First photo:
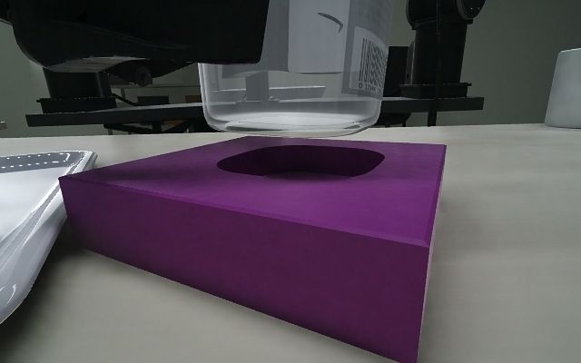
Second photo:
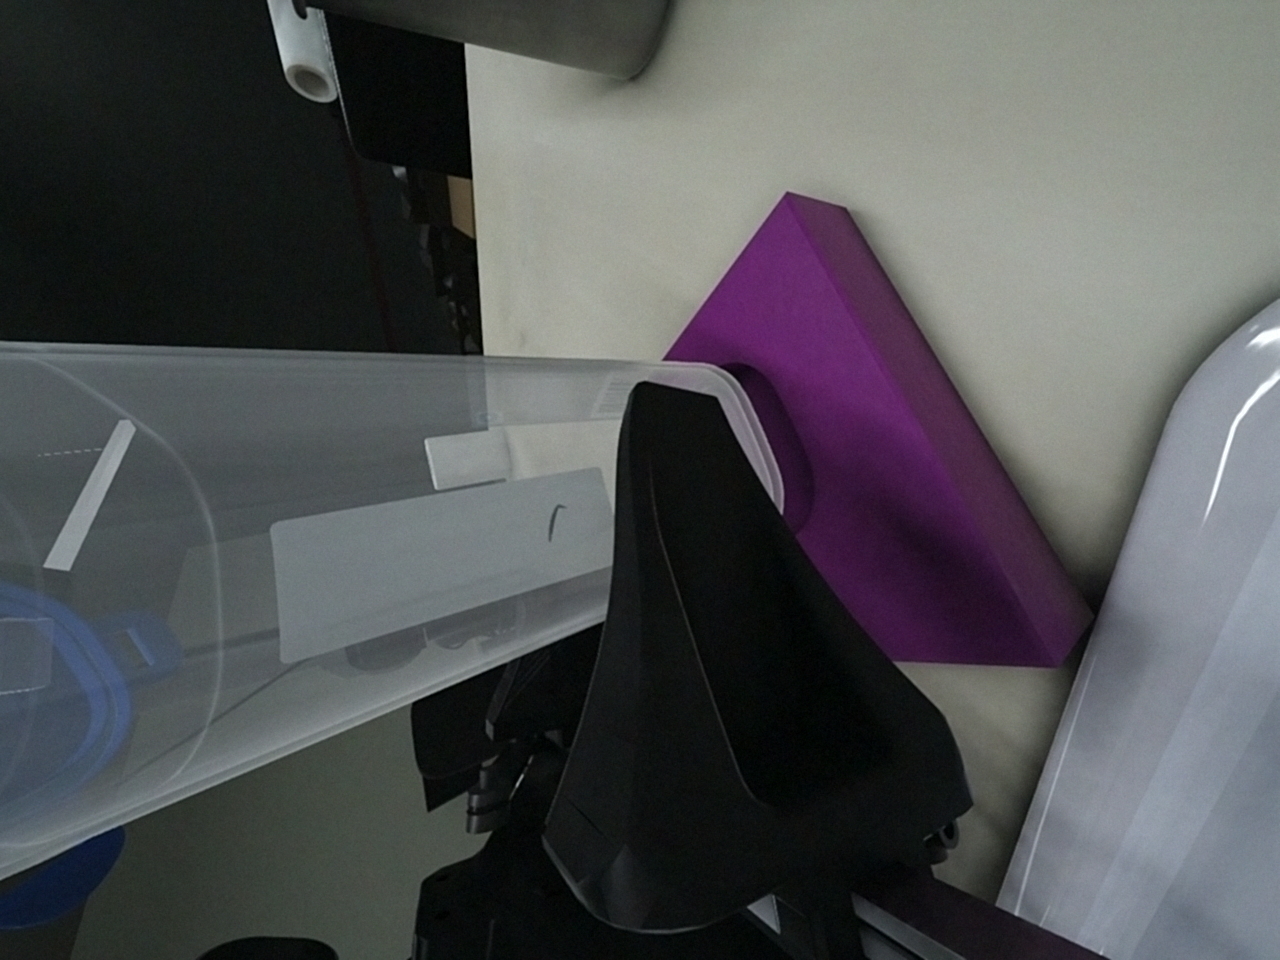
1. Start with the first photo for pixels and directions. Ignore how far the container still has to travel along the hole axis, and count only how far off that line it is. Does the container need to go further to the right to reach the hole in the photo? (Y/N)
Y
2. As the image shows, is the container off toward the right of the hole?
No
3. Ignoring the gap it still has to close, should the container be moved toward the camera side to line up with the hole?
No
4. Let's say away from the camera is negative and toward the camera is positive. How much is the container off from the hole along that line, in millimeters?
+2.9 mm
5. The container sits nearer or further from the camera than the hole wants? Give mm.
Nearer, 2.9 mm.
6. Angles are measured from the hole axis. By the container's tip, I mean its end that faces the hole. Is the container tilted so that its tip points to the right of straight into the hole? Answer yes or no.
no
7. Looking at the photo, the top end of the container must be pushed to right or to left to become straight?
left
